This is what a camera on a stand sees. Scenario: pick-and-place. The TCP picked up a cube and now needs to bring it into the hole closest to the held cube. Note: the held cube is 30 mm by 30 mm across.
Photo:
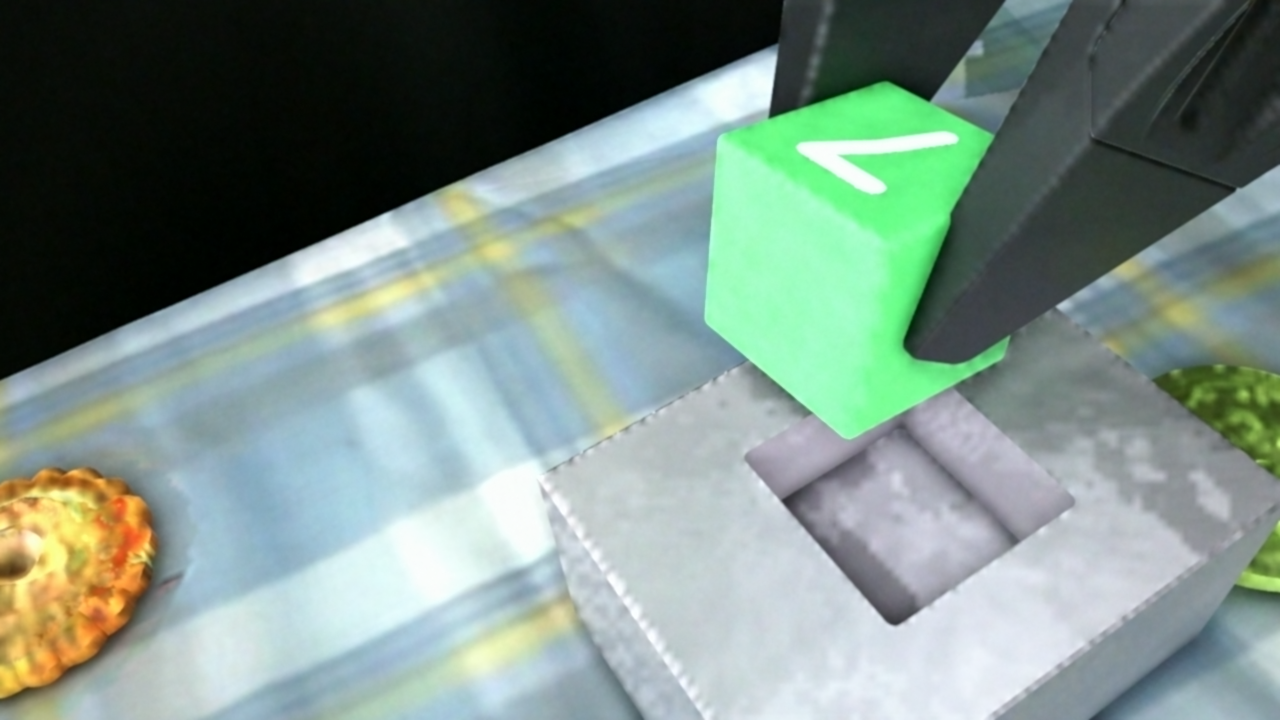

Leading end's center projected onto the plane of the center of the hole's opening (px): x=847, y=378

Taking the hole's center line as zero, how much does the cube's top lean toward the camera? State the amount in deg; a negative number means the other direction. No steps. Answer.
-11.3

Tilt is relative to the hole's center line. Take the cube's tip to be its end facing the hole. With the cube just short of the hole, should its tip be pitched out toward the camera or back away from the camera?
Back away from the camera
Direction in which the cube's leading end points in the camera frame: [-0.02, 0.77, 0.64]
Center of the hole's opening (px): x=904, y=478
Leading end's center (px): x=850, y=341
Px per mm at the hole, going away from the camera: 6.1
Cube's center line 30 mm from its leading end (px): x=886, y=150
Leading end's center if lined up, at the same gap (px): x=911, y=442
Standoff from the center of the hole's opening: 8 mm
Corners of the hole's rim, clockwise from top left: x=740, y=455, x=914, y=353, x=1079, y=502, x=892, y=629

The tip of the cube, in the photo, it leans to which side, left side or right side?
left

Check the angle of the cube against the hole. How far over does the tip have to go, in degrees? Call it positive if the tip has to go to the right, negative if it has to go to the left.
+3.2°

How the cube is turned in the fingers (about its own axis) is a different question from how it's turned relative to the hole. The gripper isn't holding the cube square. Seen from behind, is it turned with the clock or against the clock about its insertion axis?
It's turned against the clock.

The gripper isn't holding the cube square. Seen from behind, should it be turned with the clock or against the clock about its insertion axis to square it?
It should be turned with the clock.

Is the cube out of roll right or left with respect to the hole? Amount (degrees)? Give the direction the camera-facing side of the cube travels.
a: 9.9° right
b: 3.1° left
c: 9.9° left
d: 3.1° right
d

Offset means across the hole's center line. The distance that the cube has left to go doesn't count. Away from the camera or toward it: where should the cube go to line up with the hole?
Toward it
